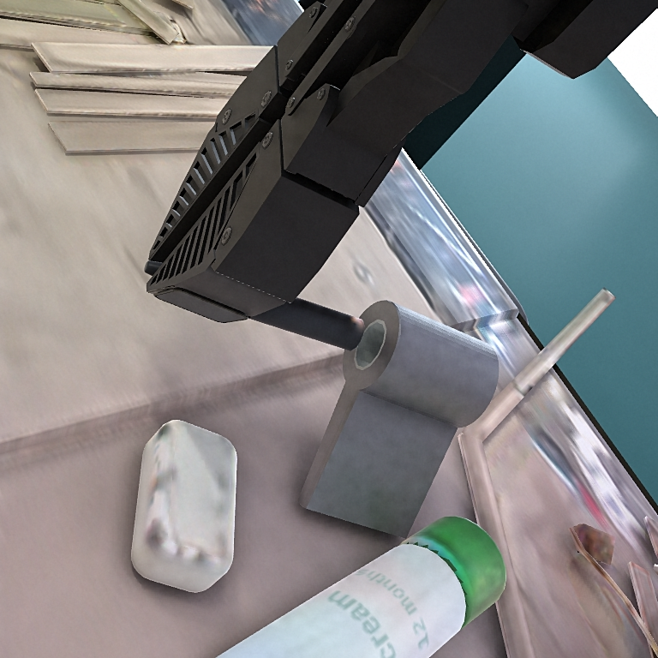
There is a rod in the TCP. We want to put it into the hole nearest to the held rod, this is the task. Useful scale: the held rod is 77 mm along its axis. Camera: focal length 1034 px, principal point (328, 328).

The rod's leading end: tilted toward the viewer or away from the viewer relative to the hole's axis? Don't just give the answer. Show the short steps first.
If it were straight, the rod would be seen about 60° from end-on
It's seen about 65° from end-on
Its back end leans 65 - 60 = 5° away from the viewer, so its leading end points toward the viewer
=> toward

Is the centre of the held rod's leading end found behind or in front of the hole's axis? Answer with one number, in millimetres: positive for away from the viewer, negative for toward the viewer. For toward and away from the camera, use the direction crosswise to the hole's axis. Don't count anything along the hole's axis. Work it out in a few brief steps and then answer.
Leading end at (358, 335), hole at (370, 344)
Gap along the axis ≈ 2.2 mm
Pushed straight in, it lands at (363, 337)
Its miss has a component of 8.7 px away from the viewer
Scale that way ≈ 1.48 px/mm
Offset = 8.7 / 1.48 = 5.9 mm
=> 5.9

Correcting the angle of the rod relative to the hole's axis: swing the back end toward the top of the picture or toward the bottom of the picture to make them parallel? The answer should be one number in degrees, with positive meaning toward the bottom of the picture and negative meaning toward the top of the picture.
-4
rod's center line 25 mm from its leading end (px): (293, 314)
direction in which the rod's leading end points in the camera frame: [0.87, 0.28, 0.40]
